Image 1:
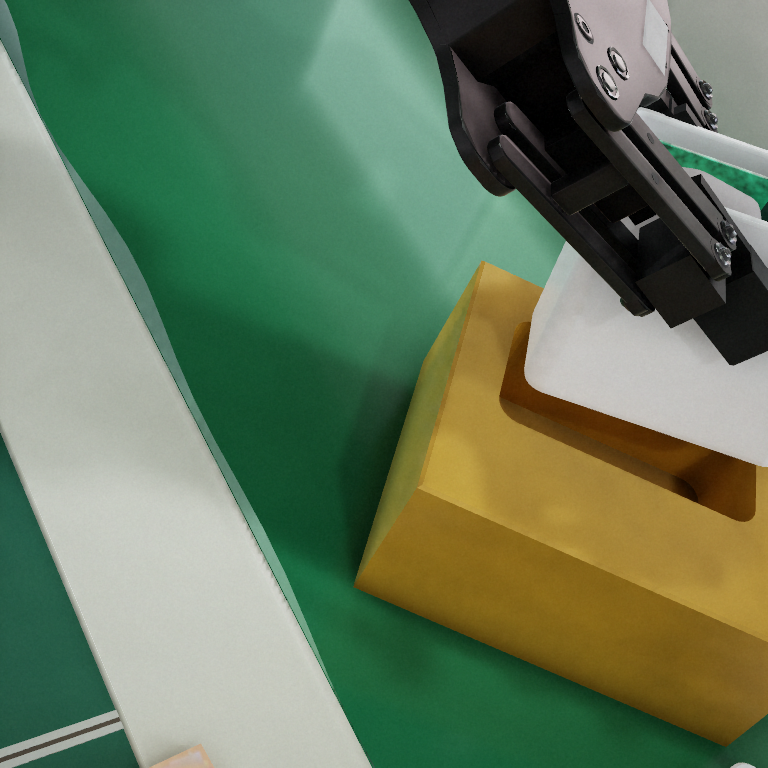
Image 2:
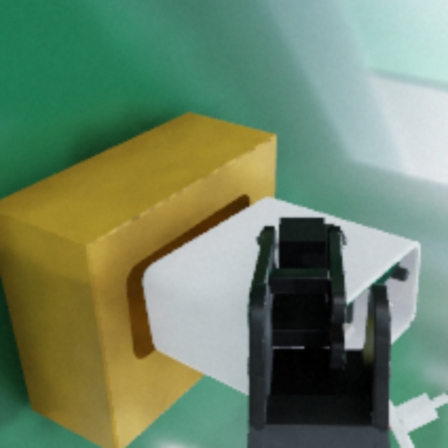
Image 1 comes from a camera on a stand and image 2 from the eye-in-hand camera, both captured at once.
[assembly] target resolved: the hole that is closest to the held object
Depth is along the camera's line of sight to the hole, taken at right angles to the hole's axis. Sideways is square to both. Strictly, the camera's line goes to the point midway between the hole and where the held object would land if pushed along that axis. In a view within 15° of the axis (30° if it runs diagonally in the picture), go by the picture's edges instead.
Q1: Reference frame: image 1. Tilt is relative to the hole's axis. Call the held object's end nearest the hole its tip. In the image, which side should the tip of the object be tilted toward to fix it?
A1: Left
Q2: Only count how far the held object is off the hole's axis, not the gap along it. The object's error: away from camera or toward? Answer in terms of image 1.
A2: Away from the camera.
